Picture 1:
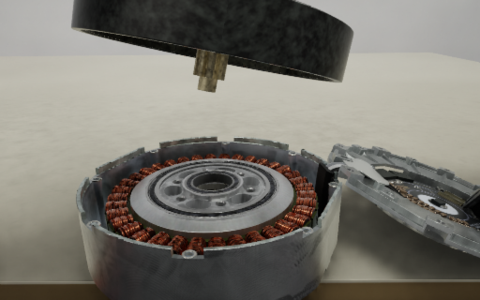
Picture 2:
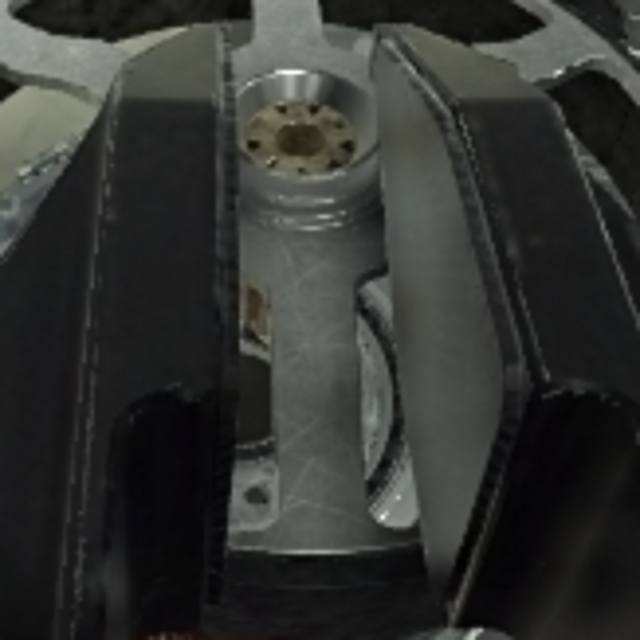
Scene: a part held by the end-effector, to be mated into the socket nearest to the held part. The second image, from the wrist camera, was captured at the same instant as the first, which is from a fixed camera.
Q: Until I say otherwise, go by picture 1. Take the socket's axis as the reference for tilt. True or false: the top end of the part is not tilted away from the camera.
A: False
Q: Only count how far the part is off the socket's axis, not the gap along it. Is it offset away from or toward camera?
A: Toward
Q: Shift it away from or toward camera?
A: Away
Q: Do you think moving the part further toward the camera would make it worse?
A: Yes
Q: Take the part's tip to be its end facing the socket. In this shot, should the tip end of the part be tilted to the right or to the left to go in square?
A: It should be tilted to the right.
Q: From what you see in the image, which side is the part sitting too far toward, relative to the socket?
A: The left
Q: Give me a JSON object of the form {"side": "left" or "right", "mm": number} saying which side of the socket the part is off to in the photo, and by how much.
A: {"side": "left", "mm": 1.0}
